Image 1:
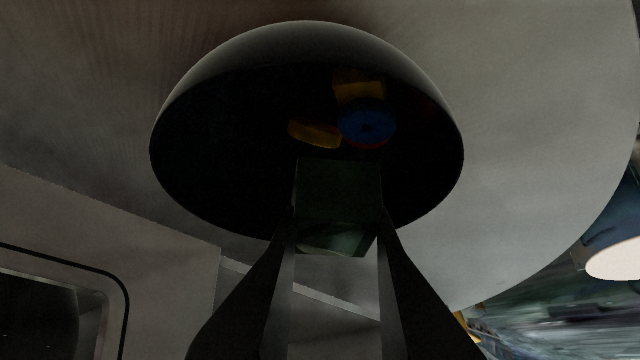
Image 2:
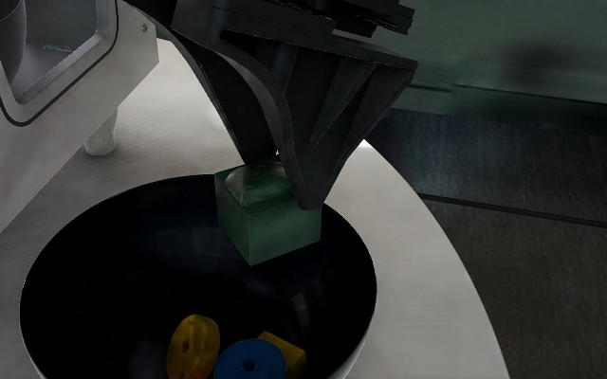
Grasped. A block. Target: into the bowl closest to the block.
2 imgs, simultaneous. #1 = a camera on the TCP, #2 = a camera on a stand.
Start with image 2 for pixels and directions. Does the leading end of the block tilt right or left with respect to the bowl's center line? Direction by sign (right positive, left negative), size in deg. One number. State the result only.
1.0

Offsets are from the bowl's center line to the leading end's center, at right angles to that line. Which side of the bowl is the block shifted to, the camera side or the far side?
The far side, 4 mm.

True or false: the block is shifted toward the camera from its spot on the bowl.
False

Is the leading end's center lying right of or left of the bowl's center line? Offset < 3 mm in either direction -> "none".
right

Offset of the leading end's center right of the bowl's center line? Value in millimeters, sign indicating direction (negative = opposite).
32

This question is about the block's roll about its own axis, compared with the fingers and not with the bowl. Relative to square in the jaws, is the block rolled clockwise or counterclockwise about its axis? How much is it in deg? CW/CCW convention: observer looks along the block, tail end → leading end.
9.8 degrees clockwise

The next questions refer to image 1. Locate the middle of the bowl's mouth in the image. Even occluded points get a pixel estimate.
(307, 180)

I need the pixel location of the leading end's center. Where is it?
(332, 182)

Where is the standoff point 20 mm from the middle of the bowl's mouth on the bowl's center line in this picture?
(307, 211)

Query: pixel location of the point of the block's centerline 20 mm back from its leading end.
(332, 219)

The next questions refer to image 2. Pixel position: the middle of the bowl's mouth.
(204, 272)

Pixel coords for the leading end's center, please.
(268, 231)

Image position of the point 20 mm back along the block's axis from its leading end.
(267, 199)

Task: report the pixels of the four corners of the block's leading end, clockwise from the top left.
(217, 222), (284, 200), (321, 241), (250, 267)

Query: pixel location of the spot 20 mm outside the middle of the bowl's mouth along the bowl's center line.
(201, 241)

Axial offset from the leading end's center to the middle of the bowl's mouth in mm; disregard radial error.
21 mm

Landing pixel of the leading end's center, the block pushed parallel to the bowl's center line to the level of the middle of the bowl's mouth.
(268, 262)

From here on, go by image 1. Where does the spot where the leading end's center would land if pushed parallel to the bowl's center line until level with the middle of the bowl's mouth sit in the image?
(331, 148)
